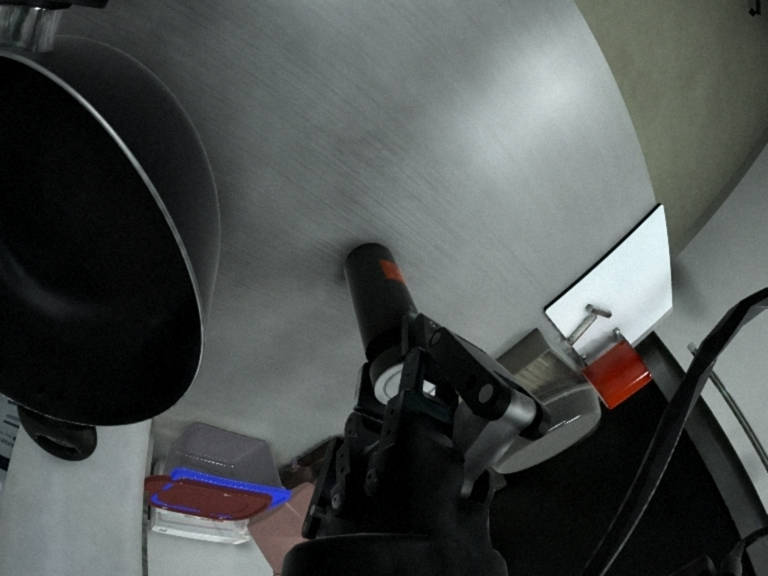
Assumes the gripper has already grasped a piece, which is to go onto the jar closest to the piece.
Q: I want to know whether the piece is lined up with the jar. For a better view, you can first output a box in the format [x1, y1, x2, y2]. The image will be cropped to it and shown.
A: [320, 280, 460, 420]
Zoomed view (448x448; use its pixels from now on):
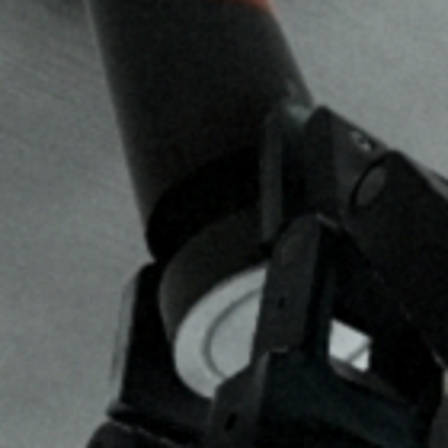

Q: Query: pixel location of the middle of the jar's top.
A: (250, 219)

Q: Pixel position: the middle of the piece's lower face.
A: (273, 279)

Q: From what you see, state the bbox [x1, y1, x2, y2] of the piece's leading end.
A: [159, 197, 384, 350]

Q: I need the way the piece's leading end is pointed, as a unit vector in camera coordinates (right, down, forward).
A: [-0.21, -0.59, 0.78]

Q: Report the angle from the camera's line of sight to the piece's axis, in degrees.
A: 52

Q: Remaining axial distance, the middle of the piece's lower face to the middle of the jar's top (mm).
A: 18.5 mm

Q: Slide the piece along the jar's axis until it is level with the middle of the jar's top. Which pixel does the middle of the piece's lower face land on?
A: (247, 201)

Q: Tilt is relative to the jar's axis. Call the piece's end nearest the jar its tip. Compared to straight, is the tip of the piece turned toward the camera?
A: No

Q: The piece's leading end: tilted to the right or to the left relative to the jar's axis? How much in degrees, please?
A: 0°

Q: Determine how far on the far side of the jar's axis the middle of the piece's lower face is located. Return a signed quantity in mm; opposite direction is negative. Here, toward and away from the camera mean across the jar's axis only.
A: -5.8

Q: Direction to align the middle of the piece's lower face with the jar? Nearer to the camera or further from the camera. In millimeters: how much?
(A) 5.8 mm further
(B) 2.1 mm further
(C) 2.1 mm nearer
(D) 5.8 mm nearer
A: A
